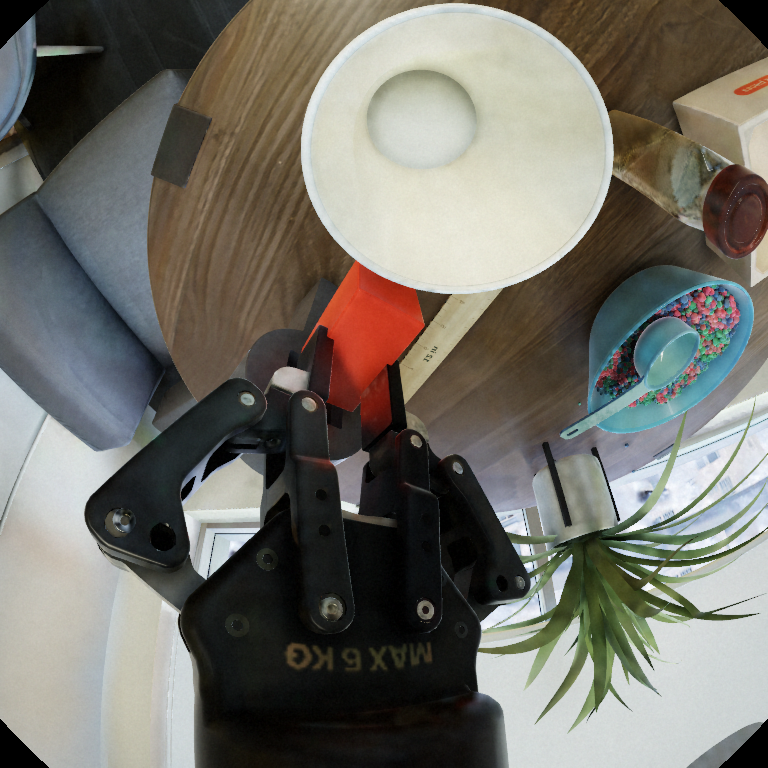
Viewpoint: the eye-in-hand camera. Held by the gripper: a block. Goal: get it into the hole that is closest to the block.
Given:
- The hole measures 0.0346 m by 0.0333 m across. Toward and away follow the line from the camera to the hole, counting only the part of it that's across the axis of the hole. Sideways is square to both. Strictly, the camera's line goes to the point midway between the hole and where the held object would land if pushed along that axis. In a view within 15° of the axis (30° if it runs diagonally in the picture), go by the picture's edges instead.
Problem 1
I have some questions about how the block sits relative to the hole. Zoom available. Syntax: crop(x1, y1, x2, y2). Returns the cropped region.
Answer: crop(200, 260, 450, 510)
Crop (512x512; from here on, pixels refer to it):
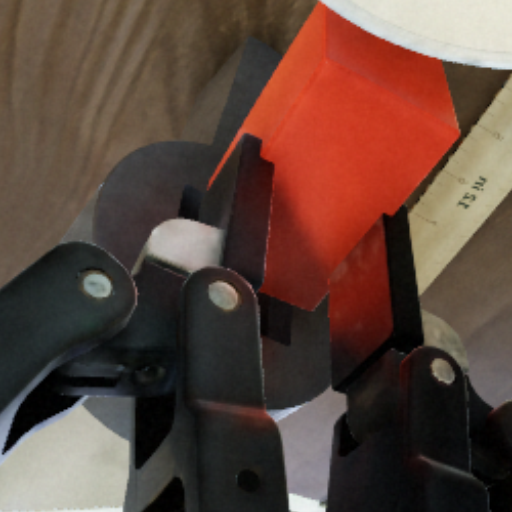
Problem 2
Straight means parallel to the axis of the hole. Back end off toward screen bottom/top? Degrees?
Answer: Toward screen top, 8°
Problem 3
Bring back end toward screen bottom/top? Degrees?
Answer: Toward screen bottom, 8°
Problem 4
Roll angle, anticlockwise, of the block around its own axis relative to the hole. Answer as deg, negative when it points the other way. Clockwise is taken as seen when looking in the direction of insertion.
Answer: -2
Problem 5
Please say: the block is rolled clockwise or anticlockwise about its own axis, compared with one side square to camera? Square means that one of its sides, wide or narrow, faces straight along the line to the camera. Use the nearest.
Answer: anticlockwise
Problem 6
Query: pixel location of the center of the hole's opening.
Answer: (235, 263)
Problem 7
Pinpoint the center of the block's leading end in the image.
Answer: (257, 245)
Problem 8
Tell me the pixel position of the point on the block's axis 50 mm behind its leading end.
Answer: (379, 87)
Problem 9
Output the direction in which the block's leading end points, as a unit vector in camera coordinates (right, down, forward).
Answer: [-0.56, 0.61, 0.56]
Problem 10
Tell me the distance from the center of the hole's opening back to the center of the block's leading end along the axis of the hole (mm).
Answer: 8.7 mm
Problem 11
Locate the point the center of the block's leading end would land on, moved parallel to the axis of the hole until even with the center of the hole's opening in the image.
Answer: (237, 264)
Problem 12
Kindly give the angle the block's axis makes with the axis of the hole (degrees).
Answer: 9°
